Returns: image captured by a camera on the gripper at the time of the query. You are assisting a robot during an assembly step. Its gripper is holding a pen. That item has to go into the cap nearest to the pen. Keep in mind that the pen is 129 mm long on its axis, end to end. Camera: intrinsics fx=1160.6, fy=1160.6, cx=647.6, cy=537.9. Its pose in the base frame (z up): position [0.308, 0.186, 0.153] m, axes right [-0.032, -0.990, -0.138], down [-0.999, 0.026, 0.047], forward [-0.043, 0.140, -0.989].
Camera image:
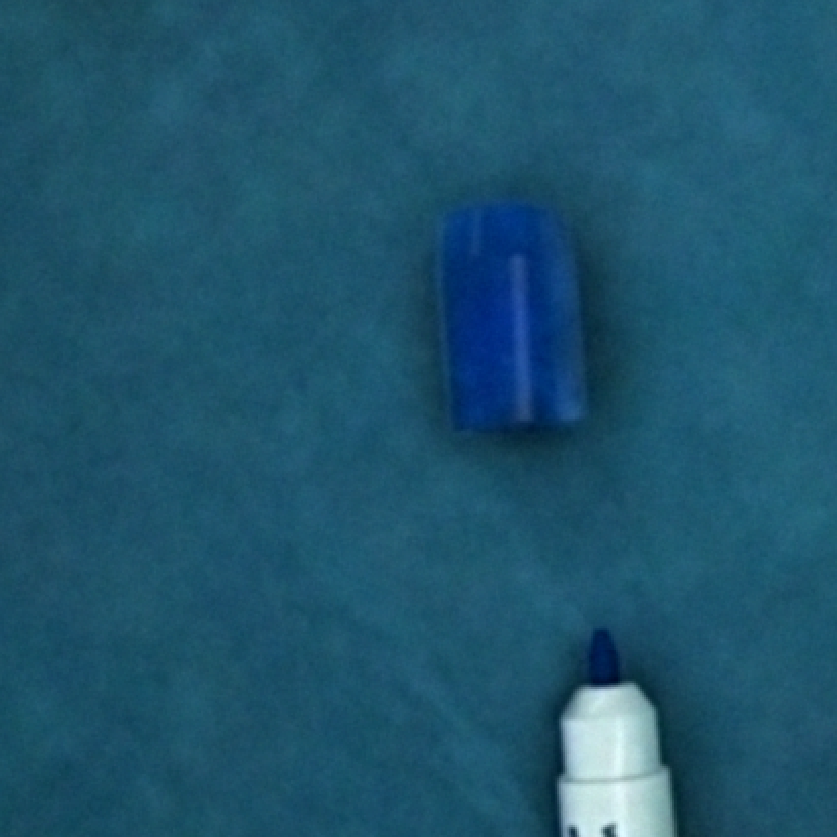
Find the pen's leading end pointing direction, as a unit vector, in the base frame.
[0.99, 0.07, -0.10]

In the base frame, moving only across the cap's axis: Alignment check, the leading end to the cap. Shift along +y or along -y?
+y

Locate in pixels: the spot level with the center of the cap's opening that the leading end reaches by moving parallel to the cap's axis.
(584, 423)

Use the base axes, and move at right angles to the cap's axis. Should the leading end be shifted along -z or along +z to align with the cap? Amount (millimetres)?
1.7 mm +z

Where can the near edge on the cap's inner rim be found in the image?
(517, 425)

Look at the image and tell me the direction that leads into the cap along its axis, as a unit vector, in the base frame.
[1.00, 0.04, 0.01]

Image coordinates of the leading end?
(600, 628)

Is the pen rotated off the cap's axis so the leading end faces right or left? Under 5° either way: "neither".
neither

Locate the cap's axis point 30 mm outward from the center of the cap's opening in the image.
(536, 642)

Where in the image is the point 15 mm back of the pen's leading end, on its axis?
(609, 736)

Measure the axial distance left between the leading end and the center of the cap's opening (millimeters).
28.8

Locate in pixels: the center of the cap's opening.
(519, 428)

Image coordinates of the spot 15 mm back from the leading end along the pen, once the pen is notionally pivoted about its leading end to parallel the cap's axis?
(608, 734)

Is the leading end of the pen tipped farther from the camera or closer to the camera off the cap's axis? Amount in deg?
6° farther

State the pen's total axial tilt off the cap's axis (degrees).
6
